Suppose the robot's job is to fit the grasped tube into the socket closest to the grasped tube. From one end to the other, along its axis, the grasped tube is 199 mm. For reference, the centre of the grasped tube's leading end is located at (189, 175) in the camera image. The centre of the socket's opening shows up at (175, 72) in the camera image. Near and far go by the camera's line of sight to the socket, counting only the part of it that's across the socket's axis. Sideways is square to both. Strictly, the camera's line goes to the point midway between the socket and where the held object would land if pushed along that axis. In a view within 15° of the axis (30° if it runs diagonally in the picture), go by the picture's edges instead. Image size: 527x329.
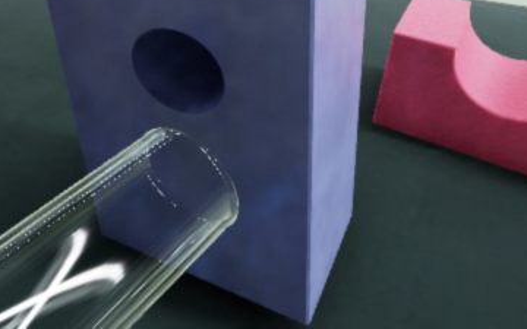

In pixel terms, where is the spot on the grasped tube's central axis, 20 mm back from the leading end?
(93, 257)
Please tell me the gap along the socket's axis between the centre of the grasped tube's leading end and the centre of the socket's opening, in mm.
17.0 mm
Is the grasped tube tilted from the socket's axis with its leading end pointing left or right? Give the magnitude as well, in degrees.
Right, 8°
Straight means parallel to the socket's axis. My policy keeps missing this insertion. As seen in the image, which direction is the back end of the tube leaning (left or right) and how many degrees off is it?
Left, 8 degrees
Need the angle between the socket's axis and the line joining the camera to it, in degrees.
45°
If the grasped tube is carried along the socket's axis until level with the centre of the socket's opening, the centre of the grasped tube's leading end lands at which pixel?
(236, 119)
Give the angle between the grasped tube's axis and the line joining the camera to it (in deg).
58°
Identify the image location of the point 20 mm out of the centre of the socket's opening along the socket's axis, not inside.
(110, 129)
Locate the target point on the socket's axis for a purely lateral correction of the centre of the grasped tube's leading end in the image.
(121, 119)
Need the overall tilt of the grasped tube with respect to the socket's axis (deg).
10°
